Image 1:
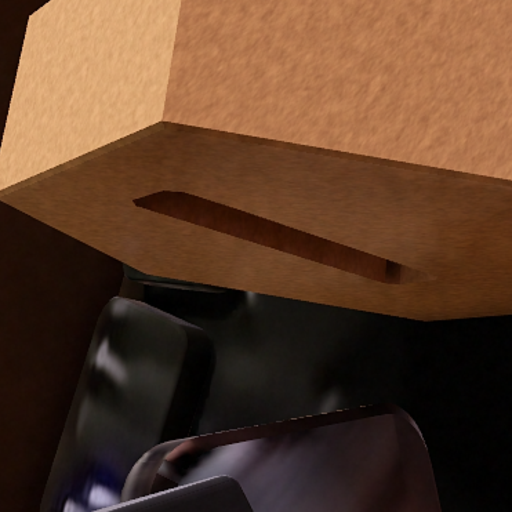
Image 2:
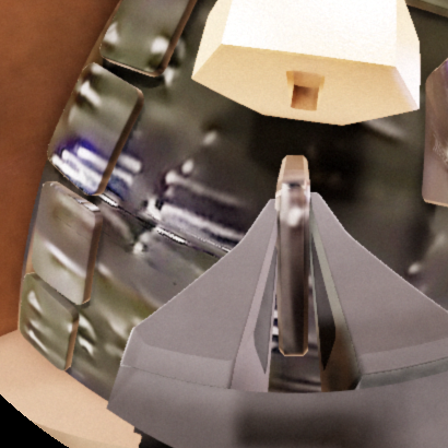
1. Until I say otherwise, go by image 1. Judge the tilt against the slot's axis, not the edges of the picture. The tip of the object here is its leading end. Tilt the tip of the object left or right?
Right
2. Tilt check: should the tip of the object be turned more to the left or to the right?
right
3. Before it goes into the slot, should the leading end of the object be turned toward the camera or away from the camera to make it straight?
away
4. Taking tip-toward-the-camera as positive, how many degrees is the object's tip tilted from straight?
3 degrees
